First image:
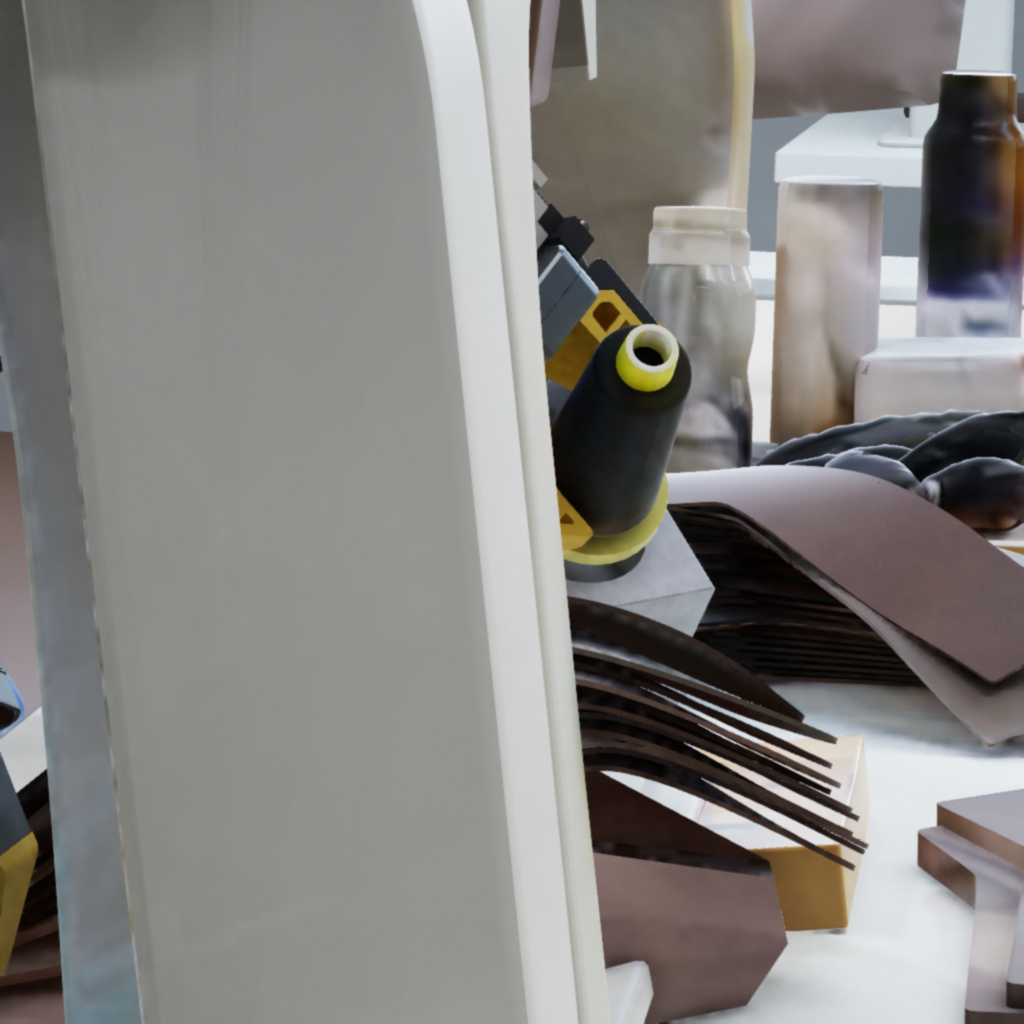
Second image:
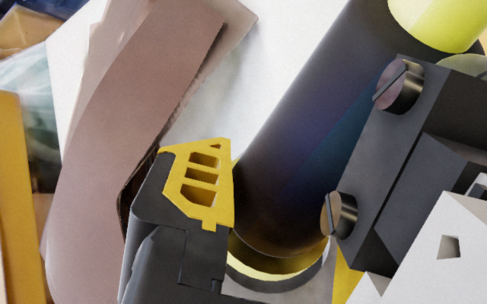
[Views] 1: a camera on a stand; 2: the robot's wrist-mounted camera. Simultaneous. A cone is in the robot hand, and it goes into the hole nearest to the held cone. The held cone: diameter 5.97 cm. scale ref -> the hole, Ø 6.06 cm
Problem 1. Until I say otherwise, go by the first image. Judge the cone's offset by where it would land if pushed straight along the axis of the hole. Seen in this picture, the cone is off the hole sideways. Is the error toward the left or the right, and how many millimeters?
Toward the right, 1.6 mm
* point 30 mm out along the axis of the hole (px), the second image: (270, 207)
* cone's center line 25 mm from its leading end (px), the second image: (284, 193)
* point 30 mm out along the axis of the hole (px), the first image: (594, 472)
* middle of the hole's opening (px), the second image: (269, 231)
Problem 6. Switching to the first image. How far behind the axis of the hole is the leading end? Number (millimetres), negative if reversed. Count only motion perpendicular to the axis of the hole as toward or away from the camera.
2.2
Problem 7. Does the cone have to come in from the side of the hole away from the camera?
Yes
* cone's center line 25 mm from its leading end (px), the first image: (600, 467)
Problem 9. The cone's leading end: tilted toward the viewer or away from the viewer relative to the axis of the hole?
away
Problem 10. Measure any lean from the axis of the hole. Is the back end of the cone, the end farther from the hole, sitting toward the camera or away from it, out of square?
Toward the camera
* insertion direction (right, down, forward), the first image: [-0.27, 0.66, 0.70]
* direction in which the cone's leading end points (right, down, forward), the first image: [-0.16, 0.41, 0.90]
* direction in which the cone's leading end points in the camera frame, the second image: [-0.29, 0.54, 0.79]
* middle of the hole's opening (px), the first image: (572, 524)
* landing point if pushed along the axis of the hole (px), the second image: (265, 229)
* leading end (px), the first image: (589, 494)
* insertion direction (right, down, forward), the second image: [0.05, 0.54, 0.84]
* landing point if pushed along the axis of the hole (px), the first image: (577, 522)
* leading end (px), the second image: (265, 216)
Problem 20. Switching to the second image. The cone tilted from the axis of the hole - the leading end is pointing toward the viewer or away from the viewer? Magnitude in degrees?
toward, 2°
